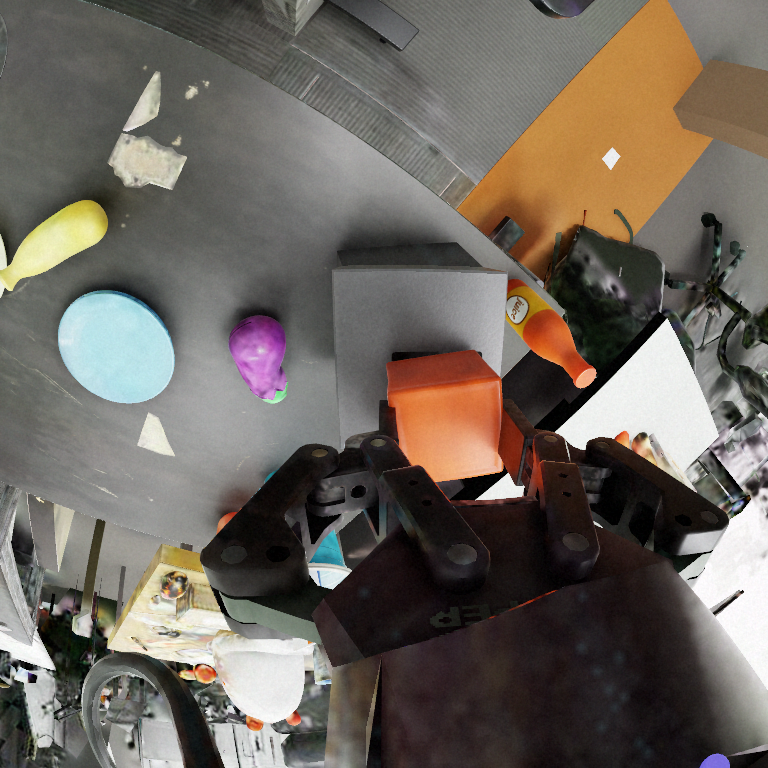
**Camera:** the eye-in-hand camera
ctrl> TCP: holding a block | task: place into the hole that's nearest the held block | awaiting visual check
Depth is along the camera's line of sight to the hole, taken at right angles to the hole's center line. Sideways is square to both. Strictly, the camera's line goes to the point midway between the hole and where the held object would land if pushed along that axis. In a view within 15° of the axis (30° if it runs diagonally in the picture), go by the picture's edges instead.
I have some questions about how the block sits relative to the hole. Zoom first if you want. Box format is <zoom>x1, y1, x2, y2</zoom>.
<zoom>320, 300, 490, 470</zoom>
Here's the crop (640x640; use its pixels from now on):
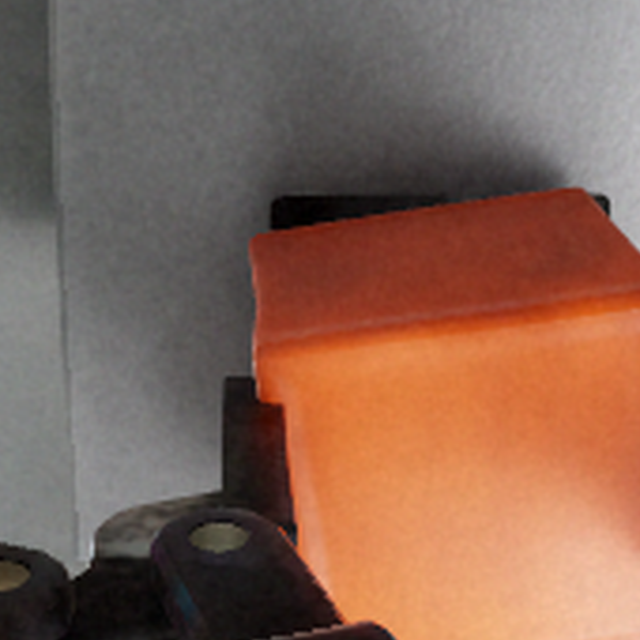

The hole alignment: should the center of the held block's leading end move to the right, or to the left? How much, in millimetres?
0.7 mm right

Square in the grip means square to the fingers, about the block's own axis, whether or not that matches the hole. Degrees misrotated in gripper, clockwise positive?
-8°

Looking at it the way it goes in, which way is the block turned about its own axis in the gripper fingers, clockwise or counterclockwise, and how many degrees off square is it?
8° counterclockwise

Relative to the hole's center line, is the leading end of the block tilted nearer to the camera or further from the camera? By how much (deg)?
1° nearer

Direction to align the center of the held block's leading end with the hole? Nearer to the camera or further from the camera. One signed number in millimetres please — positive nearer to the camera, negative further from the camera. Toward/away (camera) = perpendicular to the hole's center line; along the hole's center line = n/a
0.2

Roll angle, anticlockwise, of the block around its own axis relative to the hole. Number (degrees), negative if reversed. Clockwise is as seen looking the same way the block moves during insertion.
8

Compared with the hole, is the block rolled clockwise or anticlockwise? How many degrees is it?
8° anticlockwise

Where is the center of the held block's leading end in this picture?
(433, 361)

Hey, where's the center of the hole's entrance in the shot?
(436, 354)

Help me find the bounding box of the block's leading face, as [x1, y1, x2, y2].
[244, 182, 603, 528]

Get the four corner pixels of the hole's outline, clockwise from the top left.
(267, 193), (612, 194), (586, 498), (266, 504)

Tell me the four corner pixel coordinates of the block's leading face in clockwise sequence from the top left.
(244, 230), (585, 182), (603, 481), (289, 528)

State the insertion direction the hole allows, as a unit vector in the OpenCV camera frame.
[-0.01, -0.33, 0.94]

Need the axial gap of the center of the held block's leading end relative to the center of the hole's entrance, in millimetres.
2.0

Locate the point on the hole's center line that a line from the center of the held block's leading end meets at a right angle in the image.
(437, 359)

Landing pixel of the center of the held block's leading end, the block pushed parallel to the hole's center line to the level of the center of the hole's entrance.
(431, 356)

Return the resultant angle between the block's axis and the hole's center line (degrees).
1
